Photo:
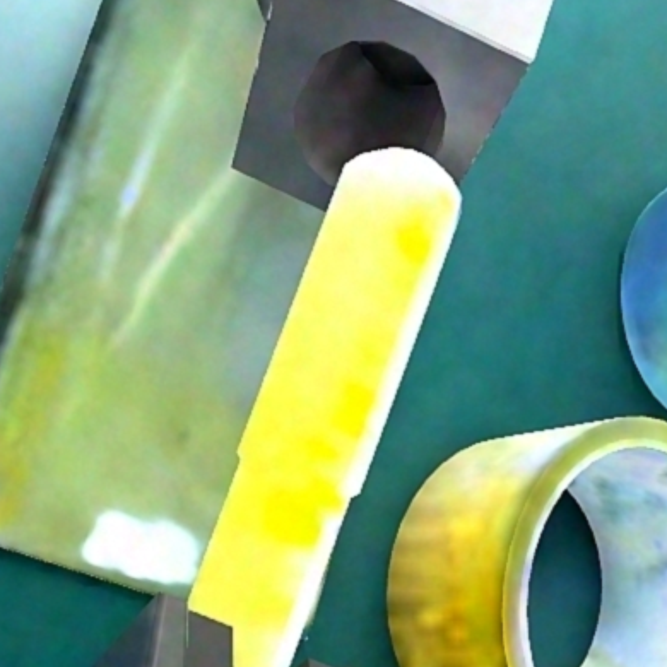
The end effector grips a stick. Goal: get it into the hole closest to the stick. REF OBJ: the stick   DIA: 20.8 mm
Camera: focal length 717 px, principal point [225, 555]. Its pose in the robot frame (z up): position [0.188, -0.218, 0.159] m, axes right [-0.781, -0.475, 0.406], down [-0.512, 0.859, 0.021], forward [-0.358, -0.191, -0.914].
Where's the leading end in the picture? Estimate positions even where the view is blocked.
[405, 179]
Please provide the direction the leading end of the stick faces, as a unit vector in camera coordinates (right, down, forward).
[0.35, -0.94, 0.06]
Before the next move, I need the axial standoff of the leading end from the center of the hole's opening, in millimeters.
9.1 mm
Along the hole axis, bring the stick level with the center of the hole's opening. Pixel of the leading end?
[418, 146]
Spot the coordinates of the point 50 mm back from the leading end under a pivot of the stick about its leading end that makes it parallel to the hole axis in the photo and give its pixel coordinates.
[316, 400]
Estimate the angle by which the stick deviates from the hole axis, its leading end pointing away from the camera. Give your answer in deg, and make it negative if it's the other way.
-21.6
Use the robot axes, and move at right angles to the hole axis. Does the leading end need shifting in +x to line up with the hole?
yes
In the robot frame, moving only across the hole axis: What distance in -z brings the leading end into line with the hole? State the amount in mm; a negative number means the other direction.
+3.9
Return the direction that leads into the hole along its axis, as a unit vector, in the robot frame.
[0.00, -0.97, -0.26]
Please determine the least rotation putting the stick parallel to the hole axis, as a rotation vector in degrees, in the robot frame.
[19, 3, -10]
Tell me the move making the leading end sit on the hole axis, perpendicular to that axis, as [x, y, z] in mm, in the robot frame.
[8.8, 1.0, -3.9]
